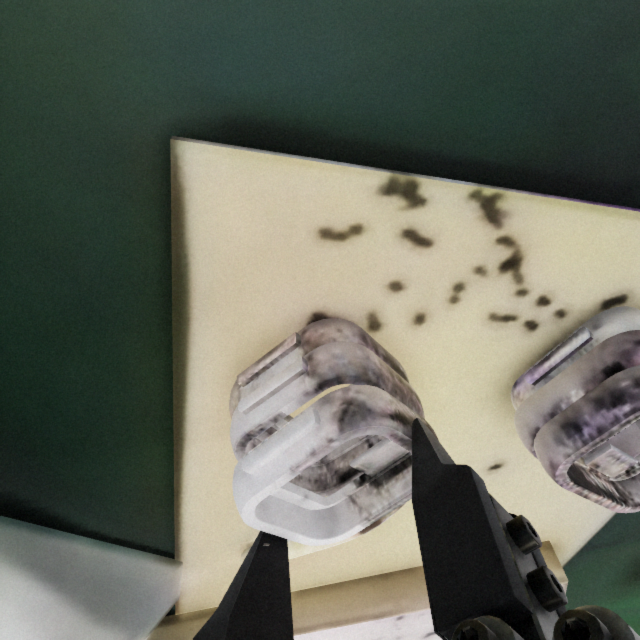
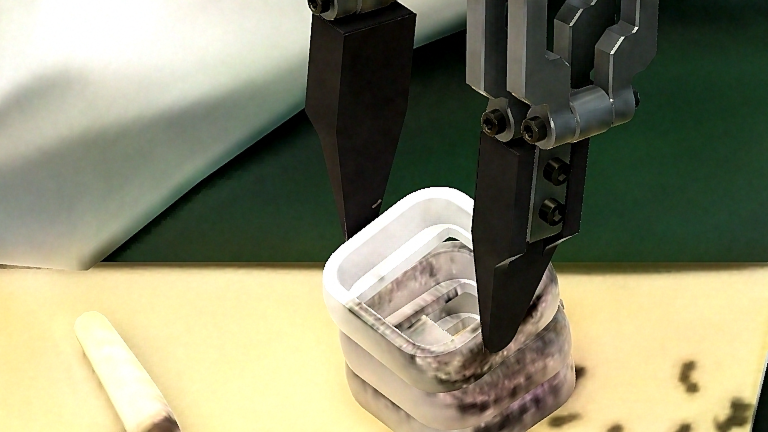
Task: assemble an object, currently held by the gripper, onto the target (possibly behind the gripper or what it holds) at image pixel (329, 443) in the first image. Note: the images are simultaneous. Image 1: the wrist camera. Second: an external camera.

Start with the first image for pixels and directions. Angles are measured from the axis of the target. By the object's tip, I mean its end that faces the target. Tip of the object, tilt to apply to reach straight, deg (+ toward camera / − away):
-3.2°

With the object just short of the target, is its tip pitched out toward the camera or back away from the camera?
Out toward the camera

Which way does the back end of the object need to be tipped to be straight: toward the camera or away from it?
The back end needs to be tipped toward the camera.

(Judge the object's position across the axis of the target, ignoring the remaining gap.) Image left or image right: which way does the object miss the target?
Image right

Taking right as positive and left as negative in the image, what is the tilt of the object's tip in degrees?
-6.9°

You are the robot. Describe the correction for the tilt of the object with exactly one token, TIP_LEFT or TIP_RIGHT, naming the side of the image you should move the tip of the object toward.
TIP_RIGHT
